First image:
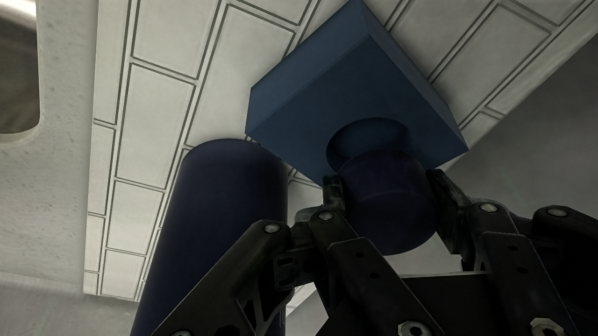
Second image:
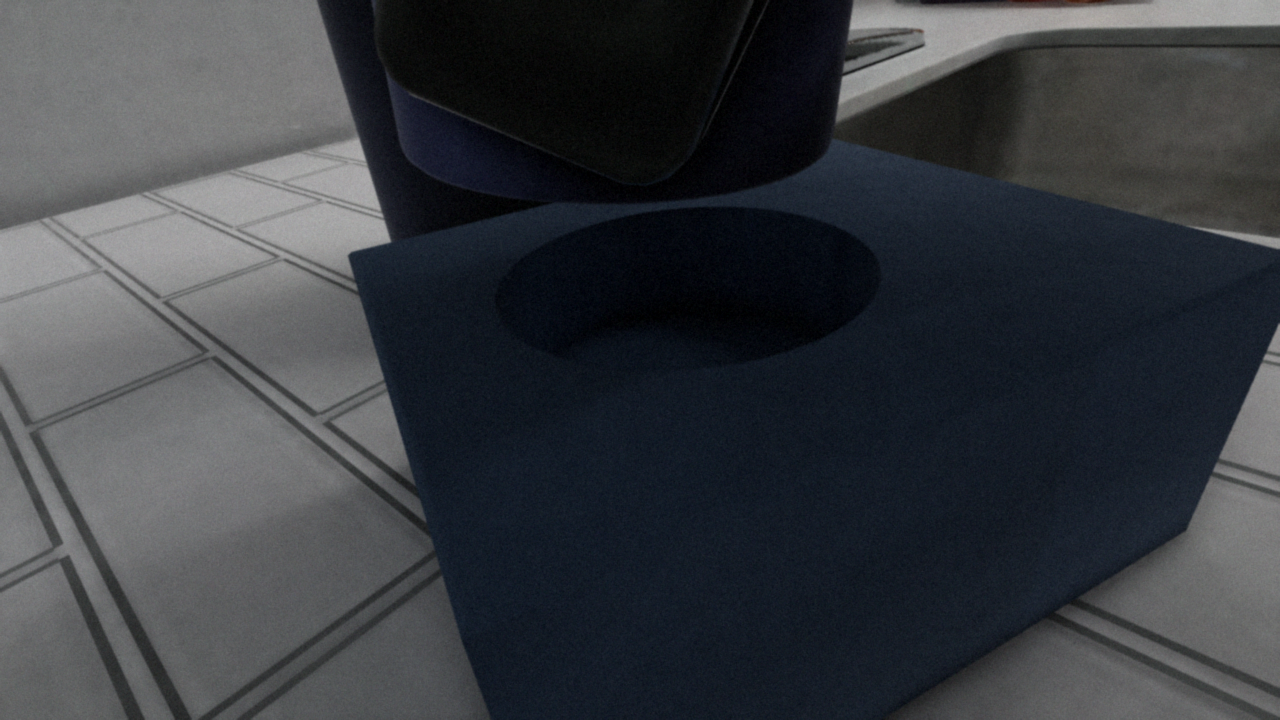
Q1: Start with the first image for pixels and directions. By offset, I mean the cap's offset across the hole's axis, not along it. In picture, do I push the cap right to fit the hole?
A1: No
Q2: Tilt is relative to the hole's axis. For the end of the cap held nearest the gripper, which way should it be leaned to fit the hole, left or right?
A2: left
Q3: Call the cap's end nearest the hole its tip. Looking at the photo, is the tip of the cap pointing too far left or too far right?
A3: It's pointing too far left.
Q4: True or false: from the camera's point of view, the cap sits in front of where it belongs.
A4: False
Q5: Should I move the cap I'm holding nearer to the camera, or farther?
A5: I should move it nearer.
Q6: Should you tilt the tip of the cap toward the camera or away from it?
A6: toward
